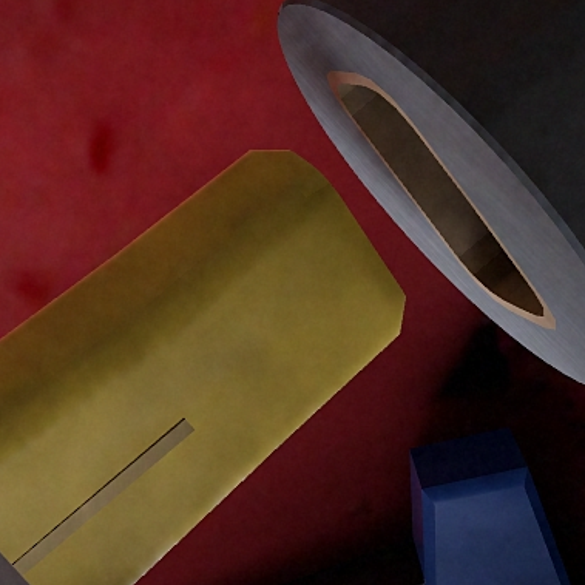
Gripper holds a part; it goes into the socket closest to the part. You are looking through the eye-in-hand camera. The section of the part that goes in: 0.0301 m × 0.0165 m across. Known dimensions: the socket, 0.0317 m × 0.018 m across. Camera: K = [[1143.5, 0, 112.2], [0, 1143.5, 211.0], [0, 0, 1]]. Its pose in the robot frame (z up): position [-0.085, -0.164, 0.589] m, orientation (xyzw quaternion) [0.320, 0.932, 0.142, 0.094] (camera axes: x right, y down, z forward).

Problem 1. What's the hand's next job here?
Twist the part 19 deg counterclockwise, as seen from its tail end. Shift the part 4 mm down in the image and 5 mm towards the camera. Then slide it straight in.
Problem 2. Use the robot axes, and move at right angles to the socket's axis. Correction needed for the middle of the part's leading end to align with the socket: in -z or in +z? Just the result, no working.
+z
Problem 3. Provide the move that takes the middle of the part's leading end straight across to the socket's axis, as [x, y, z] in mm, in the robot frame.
[-1.7, 2.1, 5.7]
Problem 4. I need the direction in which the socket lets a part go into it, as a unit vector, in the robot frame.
[-0.96, 0.00, -0.28]
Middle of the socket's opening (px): [438, 199]
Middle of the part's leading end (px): [348, 225]
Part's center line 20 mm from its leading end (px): [211, 339]
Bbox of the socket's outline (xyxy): [338, 83, 543, 315]
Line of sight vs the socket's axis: 77 deg
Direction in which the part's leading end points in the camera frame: [0.77, -0.64, 0.02]
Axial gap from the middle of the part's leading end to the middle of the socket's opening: 8 mm
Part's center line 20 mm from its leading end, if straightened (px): [211, 339]
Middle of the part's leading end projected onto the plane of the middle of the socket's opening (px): [405, 177]
